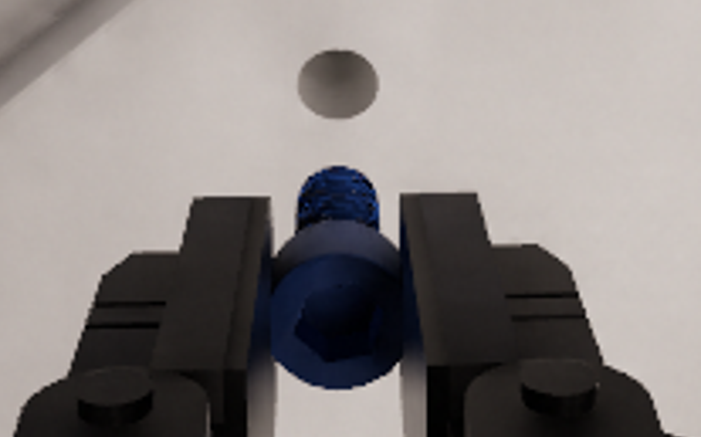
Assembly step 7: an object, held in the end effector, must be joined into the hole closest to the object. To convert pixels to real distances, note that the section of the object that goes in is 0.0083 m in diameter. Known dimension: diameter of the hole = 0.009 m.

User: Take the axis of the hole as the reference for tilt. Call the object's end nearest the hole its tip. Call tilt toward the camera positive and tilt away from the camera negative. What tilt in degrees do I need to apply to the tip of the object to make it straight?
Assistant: +12°
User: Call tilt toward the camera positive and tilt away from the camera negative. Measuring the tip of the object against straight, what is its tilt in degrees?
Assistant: -12°
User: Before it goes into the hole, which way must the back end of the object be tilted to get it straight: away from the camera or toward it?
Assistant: The back end must be tilted 12° away from the camera.
